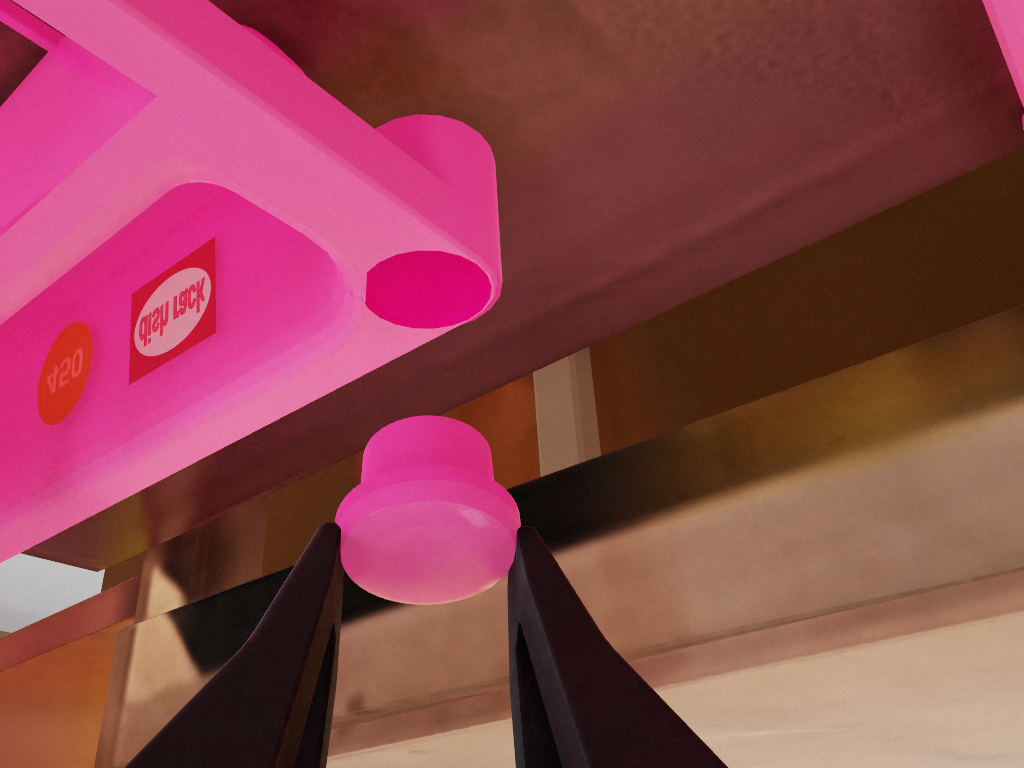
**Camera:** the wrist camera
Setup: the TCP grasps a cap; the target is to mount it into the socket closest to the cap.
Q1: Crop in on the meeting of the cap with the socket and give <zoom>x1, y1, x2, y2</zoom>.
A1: <zoom>220, 140, 730, 650</zoom>
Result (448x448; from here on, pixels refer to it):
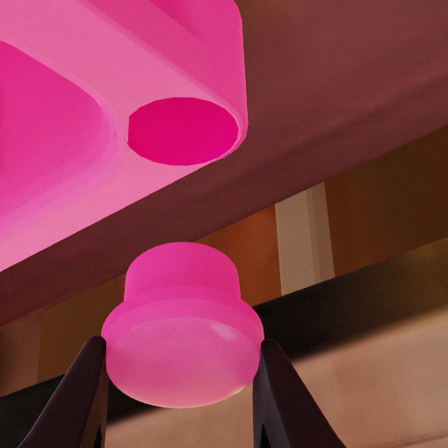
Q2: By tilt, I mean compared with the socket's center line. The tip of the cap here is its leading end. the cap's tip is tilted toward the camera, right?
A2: no
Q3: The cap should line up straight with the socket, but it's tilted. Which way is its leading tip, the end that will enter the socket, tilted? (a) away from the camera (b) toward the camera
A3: a
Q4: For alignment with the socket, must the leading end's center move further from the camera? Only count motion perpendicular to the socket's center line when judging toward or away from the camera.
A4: no
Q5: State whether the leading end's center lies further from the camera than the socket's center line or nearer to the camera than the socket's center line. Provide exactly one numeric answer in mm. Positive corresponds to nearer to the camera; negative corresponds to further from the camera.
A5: -7.1
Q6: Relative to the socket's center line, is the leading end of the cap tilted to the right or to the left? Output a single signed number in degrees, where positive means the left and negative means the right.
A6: 0
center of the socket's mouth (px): (180, 132)
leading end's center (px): (182, 281)
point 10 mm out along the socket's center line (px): (181, 172)
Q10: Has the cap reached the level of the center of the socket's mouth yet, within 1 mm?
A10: no
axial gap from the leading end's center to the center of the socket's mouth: 30.8 mm
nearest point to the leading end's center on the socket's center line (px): (181, 264)
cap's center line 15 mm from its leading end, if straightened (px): (182, 353)
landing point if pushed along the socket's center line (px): (181, 152)
